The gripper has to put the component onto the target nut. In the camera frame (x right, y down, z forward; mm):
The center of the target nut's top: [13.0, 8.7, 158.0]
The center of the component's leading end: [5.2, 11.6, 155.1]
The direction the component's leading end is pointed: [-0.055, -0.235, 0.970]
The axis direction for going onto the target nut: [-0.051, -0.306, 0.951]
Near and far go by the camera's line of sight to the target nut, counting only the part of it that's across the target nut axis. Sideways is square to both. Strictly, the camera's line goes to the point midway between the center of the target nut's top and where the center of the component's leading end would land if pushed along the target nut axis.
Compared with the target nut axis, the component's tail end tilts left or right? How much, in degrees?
right, 1.4 deg
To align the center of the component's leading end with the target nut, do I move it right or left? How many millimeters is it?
right, 8.2 mm
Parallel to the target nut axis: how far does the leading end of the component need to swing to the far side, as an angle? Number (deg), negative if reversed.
-4.0
